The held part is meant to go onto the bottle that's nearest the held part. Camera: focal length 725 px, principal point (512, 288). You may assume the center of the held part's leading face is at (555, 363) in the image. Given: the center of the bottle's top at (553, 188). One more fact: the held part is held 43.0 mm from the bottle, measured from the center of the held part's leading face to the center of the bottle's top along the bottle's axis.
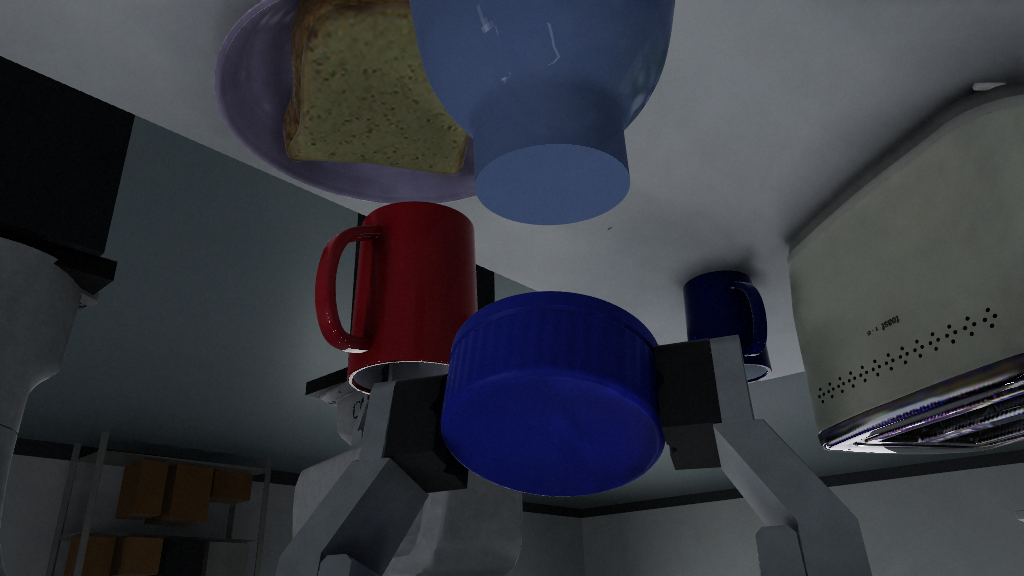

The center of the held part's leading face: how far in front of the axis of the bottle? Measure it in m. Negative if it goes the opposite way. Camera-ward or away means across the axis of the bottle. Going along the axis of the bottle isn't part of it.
0.006
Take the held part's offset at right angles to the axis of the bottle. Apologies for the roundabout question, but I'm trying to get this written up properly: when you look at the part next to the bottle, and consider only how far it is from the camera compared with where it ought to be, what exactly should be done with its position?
Move it farther from the camera
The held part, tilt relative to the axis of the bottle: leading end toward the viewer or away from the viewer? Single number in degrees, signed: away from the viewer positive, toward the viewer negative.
22
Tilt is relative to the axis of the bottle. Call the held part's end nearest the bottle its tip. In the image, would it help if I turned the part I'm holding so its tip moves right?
No
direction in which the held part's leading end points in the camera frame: [0.09, -0.70, 0.71]
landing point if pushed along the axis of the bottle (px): (545, 175)
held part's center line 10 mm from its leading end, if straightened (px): (558, 414)
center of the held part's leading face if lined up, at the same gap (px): (564, 372)
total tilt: 23 degrees
